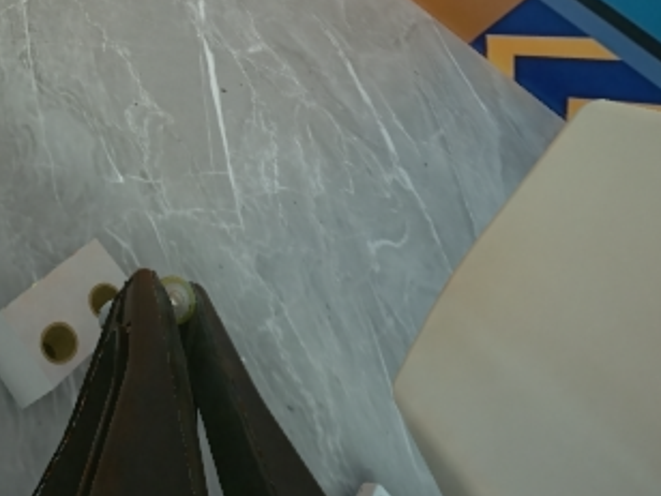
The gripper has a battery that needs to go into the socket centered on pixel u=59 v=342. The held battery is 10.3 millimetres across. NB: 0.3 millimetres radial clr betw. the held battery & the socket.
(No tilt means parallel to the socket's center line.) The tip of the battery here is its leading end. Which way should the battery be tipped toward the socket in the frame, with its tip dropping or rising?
dropping

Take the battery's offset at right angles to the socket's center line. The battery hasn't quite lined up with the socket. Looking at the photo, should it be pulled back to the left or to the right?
It should be pulled back to the left.
